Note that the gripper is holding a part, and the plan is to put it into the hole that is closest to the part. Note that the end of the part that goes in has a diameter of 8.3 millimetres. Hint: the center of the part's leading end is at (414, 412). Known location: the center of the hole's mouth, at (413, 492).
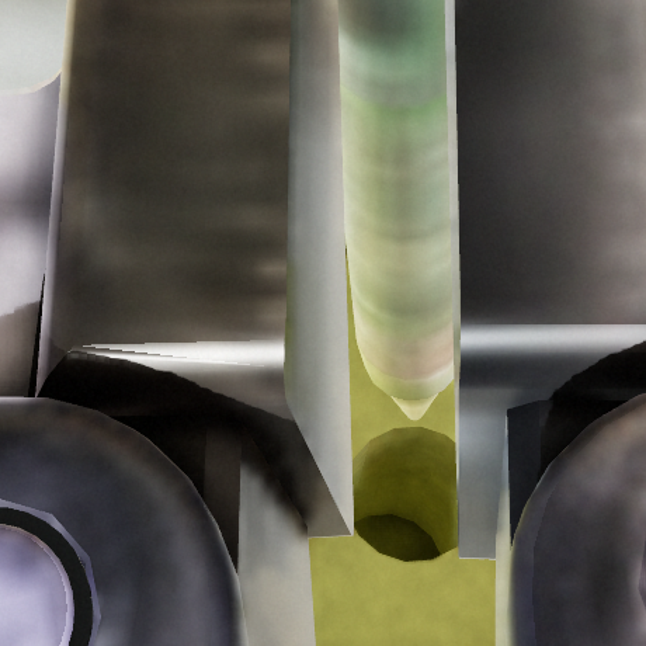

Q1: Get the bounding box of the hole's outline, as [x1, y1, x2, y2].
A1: [344, 426, 481, 561]
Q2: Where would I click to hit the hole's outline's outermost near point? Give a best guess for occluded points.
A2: (391, 558)
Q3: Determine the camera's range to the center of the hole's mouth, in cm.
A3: 21.1 cm
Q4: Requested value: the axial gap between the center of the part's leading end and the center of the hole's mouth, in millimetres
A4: 36.5
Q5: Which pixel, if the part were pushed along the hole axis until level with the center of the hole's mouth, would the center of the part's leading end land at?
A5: (375, 535)
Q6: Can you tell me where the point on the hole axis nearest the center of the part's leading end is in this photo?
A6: (458, 364)
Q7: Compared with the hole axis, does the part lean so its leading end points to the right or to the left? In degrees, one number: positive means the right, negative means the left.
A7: +6
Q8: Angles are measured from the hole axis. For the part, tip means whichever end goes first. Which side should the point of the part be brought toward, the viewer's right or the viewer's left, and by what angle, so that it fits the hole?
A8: The viewer's left, 6°
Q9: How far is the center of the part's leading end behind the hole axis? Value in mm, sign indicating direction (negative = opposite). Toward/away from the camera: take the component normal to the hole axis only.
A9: -5.2
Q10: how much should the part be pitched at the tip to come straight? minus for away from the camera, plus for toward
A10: +3°
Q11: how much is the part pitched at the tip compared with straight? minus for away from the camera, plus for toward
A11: -3°
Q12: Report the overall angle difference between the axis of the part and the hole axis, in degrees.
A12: 7
